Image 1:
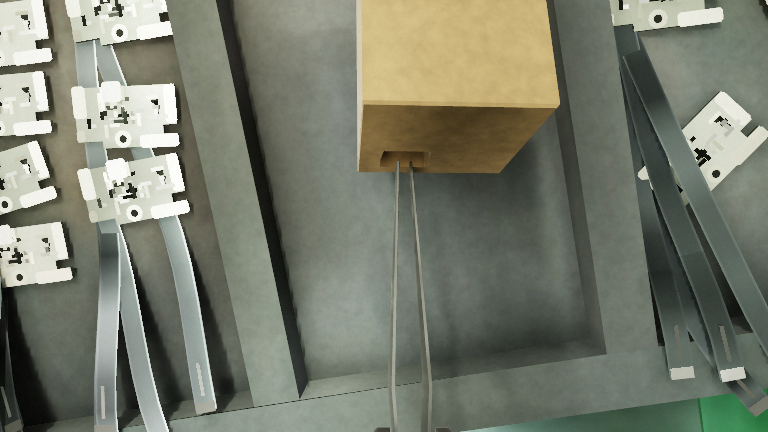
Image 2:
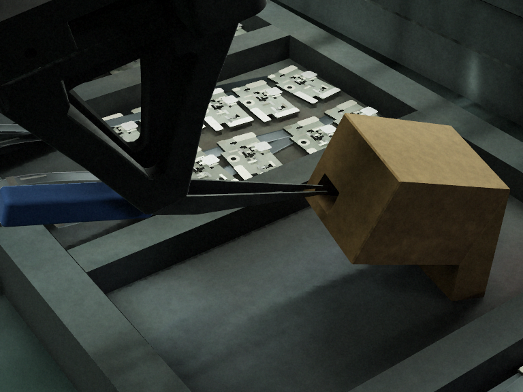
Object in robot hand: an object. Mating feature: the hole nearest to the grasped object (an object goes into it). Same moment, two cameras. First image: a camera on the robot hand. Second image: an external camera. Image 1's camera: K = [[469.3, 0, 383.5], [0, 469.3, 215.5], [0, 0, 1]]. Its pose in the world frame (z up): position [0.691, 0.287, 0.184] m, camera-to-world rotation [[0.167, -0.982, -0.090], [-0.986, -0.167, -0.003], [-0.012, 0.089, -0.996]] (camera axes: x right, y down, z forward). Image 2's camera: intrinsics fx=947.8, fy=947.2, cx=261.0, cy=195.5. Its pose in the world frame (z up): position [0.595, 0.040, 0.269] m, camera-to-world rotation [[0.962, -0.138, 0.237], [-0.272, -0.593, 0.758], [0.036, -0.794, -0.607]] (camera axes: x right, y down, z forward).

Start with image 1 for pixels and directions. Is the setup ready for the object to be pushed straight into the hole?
Not yet. Swing the object's tail end 7° closer to the camera, pivoting on its leading end. Then push it straight in.
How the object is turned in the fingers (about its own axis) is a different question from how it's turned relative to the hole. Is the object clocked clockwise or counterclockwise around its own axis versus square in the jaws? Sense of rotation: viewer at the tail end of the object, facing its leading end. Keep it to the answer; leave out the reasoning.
clockwise
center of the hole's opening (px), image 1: [404, 159]
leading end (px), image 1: [404, 161]
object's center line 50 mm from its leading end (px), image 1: [408, 383]
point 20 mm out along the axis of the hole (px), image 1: [407, 241]
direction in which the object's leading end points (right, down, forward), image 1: [-0.01, -0.99, 0.15]
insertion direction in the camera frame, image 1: [-0.02, -0.96, 0.27]
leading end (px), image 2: [324, 189]
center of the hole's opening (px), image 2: [326, 193]
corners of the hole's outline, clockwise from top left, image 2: [324, 172], [340, 193], [327, 215], [312, 193]
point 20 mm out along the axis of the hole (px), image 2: [279, 190]
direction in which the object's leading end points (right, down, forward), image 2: [0.86, -0.05, 0.51]
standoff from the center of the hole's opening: 1.1 mm
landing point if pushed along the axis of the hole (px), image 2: [327, 189]
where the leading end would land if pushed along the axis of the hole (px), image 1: [404, 157]
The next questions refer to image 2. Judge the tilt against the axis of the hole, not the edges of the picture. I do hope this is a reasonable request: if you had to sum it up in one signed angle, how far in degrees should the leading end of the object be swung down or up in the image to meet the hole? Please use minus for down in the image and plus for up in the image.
-5°
